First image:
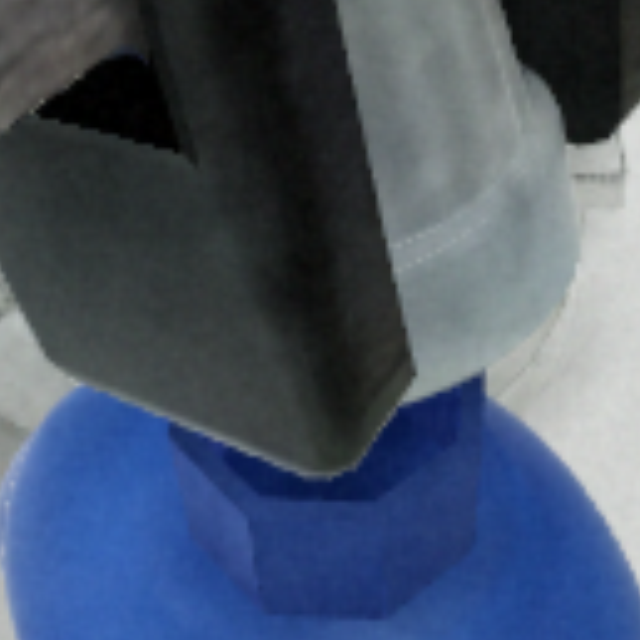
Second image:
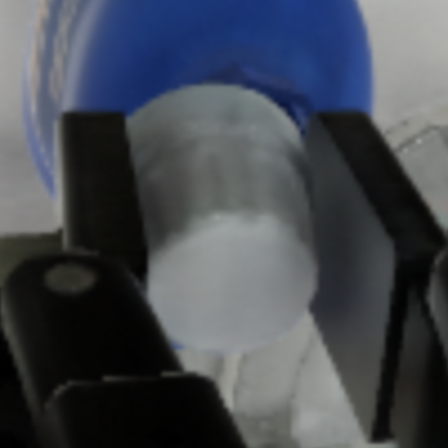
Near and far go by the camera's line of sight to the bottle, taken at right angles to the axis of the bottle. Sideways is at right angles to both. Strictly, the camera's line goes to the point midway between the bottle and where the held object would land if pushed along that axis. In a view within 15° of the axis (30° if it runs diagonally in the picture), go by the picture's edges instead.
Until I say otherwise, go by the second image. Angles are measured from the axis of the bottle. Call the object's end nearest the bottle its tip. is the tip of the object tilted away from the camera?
no

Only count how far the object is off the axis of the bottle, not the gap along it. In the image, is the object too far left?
Yes

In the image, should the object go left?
No

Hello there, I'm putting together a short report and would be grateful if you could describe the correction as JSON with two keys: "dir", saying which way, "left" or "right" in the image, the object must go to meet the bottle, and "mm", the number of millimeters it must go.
{"dir": "right", "mm": 6.0}
